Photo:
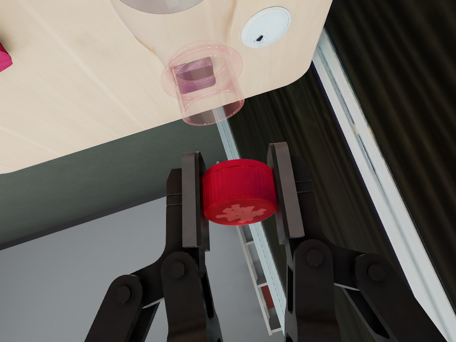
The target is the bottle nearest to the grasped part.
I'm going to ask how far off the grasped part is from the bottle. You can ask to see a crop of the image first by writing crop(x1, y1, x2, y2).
crop(160, 50, 360, 250)
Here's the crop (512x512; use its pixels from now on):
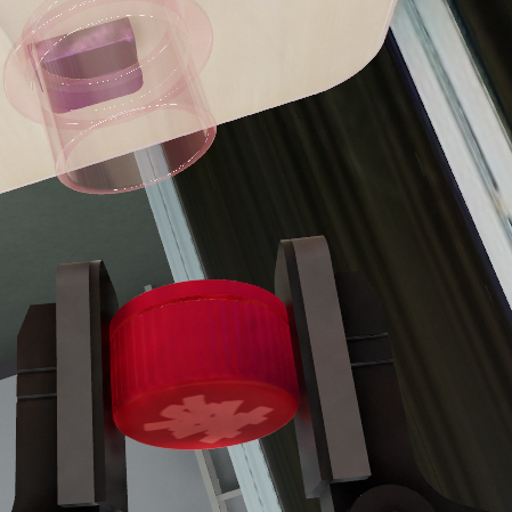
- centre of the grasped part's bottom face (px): (198, 327)
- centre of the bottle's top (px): (137, 153)
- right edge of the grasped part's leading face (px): (288, 314)
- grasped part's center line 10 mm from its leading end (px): (203, 382)
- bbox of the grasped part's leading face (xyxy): [109, 278, 288, 367]
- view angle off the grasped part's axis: 61.1 degrees
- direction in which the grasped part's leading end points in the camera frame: [-0.07, -0.86, 0.51]
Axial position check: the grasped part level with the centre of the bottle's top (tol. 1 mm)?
no
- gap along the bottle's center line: 24.0 mm
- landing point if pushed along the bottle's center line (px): (156, 197)
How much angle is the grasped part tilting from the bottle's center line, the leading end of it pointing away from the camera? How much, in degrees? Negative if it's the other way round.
+16.9
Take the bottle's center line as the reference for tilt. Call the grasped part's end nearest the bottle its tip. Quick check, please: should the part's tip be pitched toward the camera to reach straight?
Yes
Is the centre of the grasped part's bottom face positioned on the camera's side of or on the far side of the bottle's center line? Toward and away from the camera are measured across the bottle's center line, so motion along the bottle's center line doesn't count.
far side
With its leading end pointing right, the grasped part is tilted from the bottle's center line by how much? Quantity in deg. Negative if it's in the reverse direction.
+10.9
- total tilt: 20.0 degrees
